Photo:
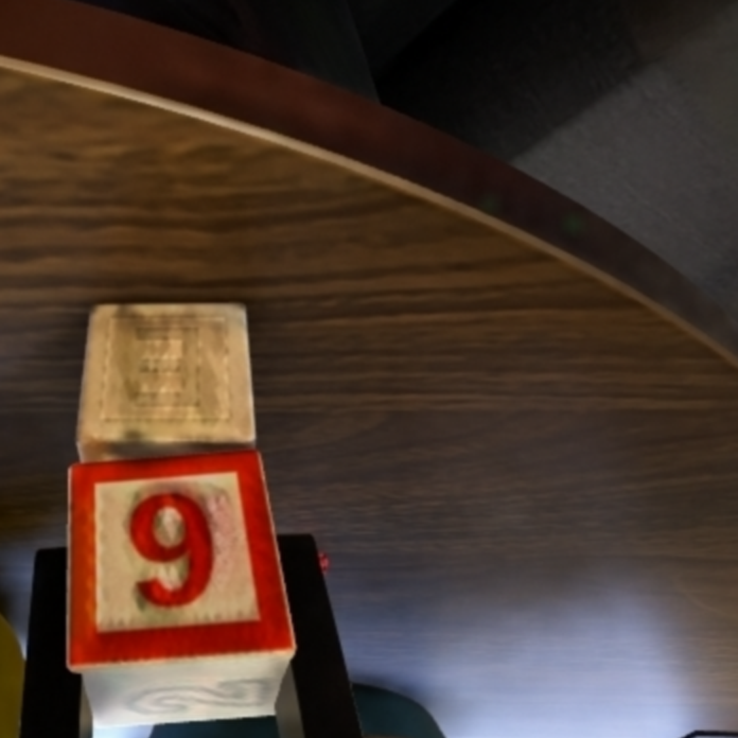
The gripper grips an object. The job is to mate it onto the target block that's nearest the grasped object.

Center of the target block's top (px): (167, 485)
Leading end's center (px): (166, 499)
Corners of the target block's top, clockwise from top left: (72, 441), (257, 441), (250, 523), (92, 522)
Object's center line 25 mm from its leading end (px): (179, 660)
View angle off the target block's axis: 63°
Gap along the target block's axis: 2 mm
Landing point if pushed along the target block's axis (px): (167, 486)
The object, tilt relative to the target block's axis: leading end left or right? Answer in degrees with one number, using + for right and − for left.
-5
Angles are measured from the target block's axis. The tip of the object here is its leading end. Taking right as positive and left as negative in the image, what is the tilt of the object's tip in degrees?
-5°
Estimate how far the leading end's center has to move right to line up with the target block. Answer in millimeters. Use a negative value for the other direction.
0
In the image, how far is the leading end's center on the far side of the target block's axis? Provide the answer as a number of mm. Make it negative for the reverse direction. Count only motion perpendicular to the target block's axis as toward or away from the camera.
0
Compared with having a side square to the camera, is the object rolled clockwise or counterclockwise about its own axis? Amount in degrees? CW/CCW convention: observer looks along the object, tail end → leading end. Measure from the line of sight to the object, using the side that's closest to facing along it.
0°
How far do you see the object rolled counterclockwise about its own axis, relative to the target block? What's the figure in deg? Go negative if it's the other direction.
0
